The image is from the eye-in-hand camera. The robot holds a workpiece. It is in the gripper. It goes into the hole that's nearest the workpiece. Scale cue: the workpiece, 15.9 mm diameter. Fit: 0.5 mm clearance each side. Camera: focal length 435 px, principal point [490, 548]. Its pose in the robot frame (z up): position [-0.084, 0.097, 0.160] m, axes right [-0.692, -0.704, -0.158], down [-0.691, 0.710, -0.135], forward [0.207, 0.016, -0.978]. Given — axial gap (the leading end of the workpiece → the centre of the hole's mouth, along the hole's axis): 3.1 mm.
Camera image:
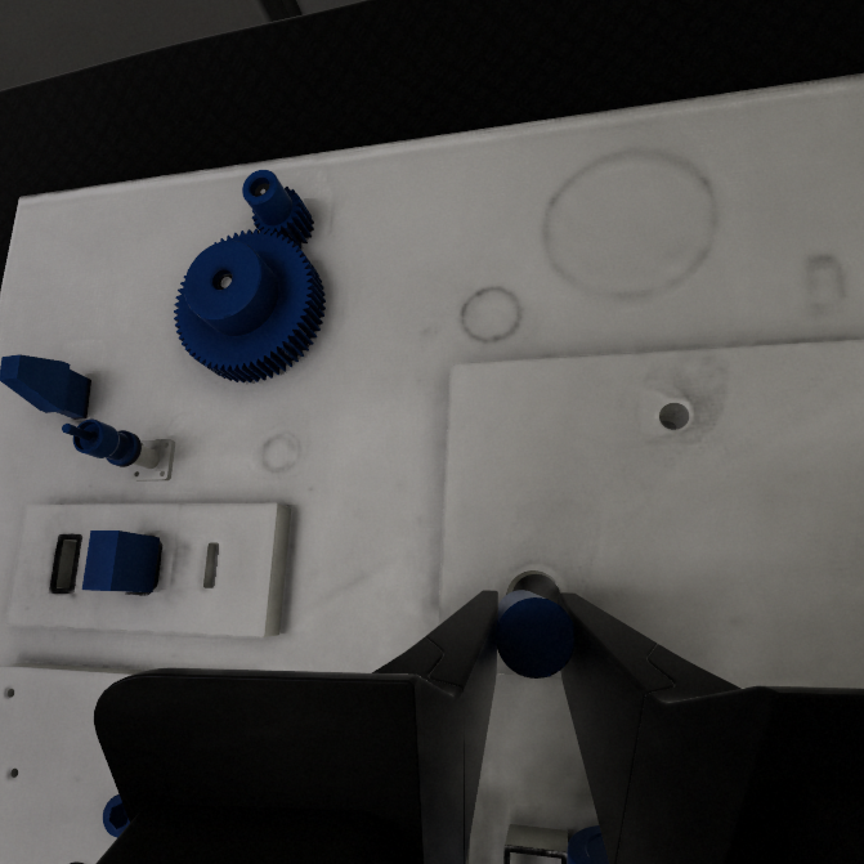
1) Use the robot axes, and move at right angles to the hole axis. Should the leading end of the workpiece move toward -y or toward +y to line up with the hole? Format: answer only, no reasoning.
-y

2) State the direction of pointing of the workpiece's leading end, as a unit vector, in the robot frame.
[0.15, 0.05, -0.99]

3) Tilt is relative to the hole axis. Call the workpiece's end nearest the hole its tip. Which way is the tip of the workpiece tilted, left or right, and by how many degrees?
Left, 8 degrees

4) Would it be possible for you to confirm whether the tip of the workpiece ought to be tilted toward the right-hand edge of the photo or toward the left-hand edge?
It ought to be tilted toward the right-hand edge.

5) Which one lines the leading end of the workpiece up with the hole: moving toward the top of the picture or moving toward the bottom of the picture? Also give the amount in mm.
Up, 5.6 mm

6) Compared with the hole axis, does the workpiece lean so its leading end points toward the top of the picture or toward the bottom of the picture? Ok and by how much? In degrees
Up, 4°

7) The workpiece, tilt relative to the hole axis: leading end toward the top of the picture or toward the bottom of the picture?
Up

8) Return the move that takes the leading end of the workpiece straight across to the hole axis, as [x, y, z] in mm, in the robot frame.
[1.4, -6.5, 0.0]
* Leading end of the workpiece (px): [521, 615]
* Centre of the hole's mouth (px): [533, 597]
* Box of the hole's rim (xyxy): [506, 570, 560, 625]
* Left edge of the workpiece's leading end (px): [495, 616]
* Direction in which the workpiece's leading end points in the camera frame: [0.01, 0.06, 1.00]
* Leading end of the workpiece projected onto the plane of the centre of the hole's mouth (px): [522, 615]
